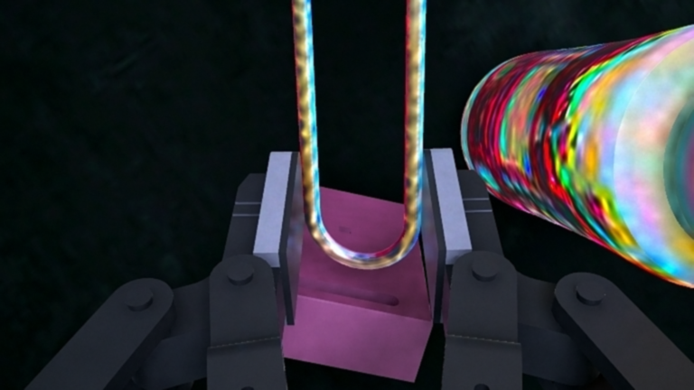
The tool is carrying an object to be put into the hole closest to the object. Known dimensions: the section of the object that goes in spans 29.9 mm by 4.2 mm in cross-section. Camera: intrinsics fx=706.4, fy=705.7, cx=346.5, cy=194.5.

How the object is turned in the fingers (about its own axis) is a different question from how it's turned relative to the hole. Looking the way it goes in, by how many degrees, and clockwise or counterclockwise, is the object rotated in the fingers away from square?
It's rotated 14° clockwise away from square.

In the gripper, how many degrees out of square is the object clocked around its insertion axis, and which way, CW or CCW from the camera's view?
14° CW

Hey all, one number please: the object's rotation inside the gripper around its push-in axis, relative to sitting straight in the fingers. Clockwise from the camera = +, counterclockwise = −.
14°

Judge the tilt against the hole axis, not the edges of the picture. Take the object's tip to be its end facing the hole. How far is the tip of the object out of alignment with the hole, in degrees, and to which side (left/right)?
16 degrees, right

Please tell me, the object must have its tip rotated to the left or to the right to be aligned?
To the left.

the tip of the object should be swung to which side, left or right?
left

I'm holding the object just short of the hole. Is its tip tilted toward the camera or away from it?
Away from the camera.

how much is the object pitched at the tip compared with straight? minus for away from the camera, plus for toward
-3°

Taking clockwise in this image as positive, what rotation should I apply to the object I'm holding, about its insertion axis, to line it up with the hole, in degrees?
-13°

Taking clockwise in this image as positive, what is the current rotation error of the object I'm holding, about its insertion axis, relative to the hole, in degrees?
+13°

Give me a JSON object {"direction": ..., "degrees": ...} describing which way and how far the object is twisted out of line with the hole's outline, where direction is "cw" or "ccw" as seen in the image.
{"direction": "cw", "degrees": 13}

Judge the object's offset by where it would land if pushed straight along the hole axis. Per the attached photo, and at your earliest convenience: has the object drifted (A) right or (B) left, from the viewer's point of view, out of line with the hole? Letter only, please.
A

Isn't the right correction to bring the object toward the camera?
No

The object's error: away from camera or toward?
Toward the camera.

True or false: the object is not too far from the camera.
True
